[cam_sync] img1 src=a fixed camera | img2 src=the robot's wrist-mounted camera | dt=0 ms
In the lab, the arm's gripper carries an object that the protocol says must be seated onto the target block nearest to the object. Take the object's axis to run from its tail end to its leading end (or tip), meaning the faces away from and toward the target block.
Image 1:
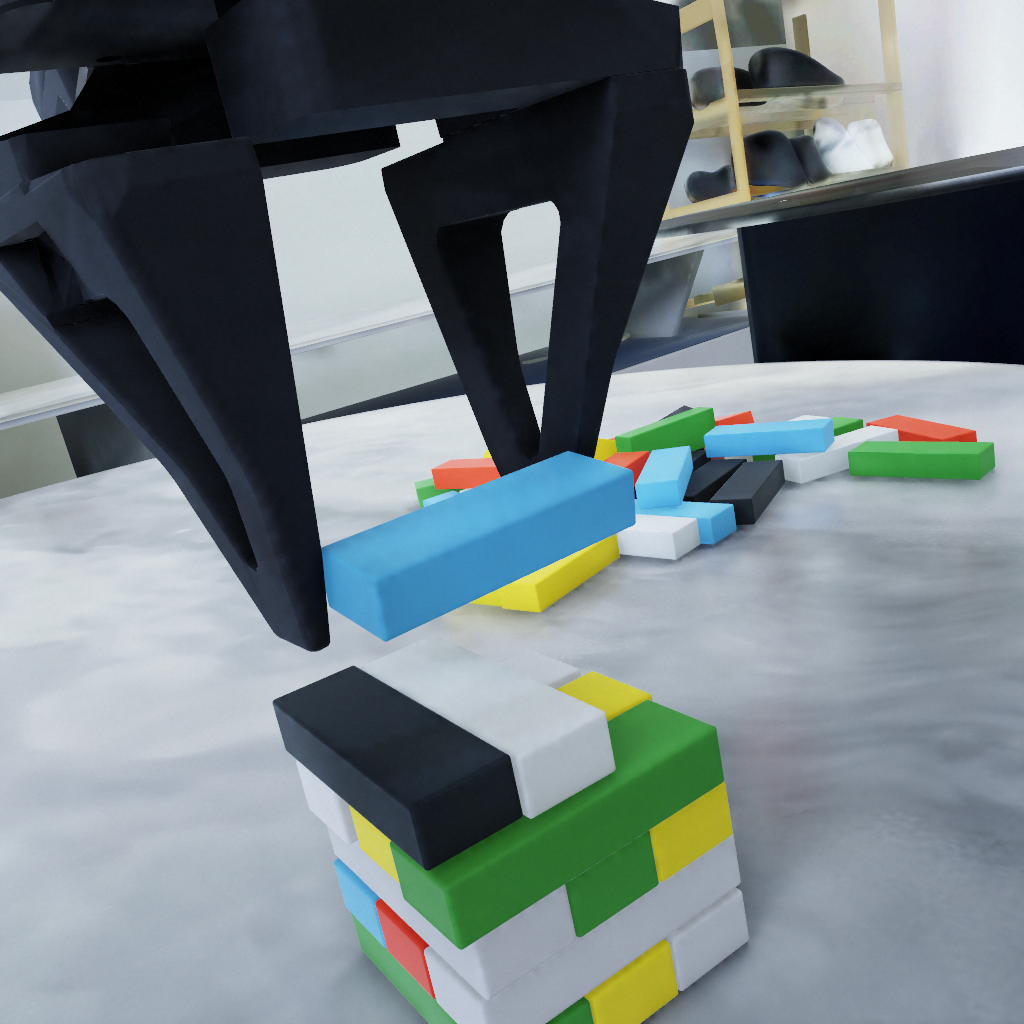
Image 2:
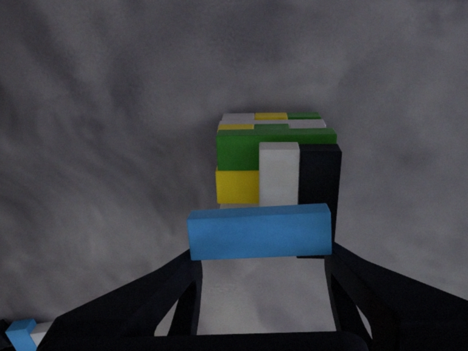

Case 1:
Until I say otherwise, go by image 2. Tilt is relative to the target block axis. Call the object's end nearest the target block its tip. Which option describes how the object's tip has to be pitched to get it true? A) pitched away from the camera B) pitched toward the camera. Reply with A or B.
B
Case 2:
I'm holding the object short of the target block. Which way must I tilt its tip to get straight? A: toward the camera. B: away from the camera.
A
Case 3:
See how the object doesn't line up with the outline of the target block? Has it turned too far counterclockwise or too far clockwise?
counterclockwise
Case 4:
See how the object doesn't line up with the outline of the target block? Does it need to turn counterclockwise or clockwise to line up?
clockwise
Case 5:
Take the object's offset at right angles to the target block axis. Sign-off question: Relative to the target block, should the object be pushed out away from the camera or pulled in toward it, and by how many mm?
In toward the camera, 1.9 mm
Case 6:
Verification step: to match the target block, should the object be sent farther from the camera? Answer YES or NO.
NO
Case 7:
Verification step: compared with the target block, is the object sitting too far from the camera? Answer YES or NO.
YES
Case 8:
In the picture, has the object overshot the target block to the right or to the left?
It has overshot to the right.
